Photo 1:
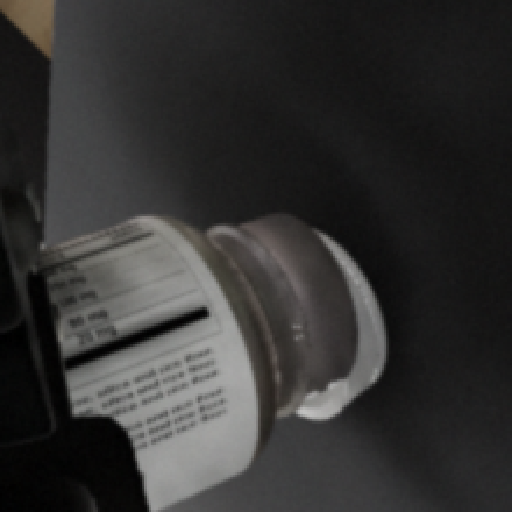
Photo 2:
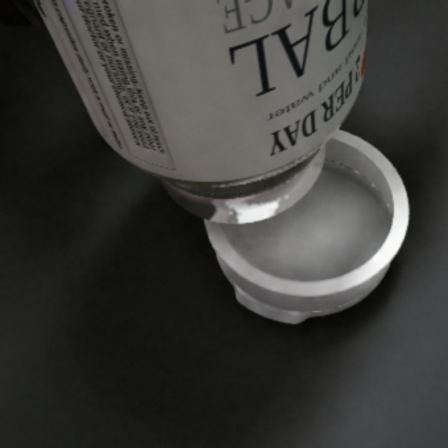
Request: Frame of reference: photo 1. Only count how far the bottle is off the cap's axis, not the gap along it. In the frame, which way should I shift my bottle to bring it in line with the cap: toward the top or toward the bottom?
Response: bottom
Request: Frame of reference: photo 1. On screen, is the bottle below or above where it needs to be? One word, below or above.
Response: above
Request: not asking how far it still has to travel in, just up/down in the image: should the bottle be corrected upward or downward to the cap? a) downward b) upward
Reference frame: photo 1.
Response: a
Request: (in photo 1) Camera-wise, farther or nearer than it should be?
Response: Nearer
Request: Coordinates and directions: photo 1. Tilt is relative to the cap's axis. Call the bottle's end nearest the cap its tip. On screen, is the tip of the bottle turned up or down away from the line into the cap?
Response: down
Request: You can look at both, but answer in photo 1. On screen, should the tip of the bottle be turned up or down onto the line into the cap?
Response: up
